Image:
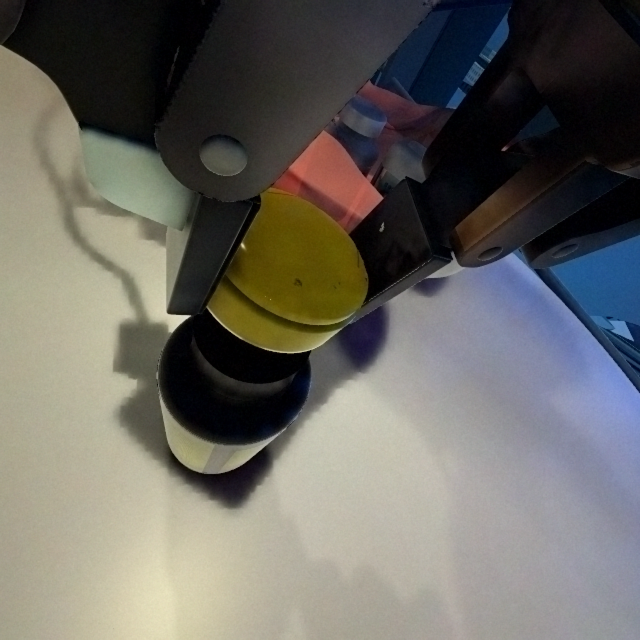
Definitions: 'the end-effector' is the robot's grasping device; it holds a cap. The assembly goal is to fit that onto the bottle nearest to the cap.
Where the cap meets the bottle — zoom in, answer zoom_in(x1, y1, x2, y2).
zoom_in(130, 210, 380, 460)
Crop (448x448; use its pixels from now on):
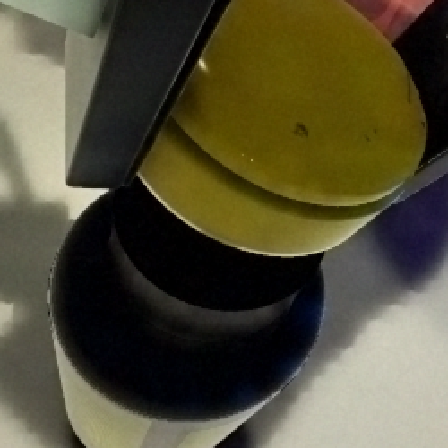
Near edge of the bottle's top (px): (189, 304)

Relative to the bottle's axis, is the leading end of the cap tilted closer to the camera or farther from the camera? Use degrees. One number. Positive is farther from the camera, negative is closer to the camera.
-3

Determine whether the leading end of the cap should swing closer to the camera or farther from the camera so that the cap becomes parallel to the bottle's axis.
Farther
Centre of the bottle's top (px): (229, 208)
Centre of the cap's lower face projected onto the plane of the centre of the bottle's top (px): (247, 164)
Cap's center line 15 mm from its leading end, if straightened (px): (292, 58)
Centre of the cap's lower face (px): (261, 132)

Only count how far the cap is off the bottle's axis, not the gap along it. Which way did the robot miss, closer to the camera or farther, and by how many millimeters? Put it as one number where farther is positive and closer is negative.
+8.9 mm

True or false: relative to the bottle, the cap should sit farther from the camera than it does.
False
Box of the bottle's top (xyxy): [112, 124, 329, 312]

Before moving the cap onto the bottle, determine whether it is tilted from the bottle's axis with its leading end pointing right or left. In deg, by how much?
Left, 7°
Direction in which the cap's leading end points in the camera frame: [-0.49, 0.51, 0.70]
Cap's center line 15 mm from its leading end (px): (307, 61)
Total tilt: 8°
